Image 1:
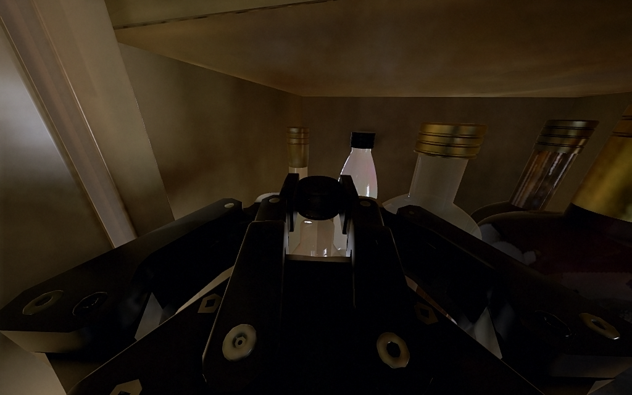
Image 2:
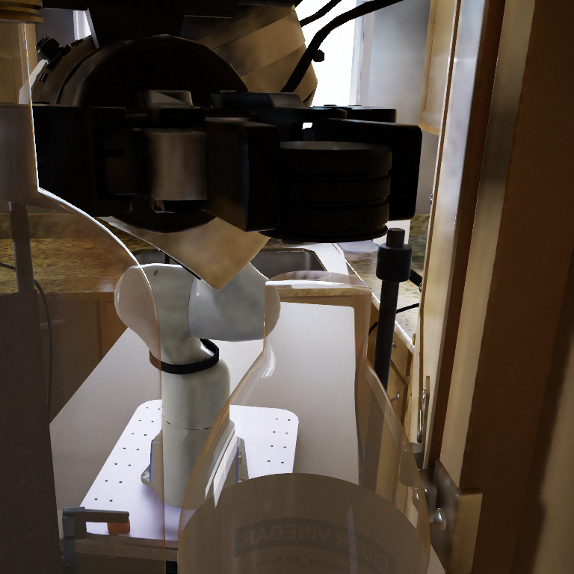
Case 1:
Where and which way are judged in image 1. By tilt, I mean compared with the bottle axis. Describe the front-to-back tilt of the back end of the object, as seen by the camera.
Leaning toward the camera
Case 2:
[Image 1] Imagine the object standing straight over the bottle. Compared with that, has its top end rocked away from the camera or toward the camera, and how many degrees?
Toward the camera, 4 degrees.
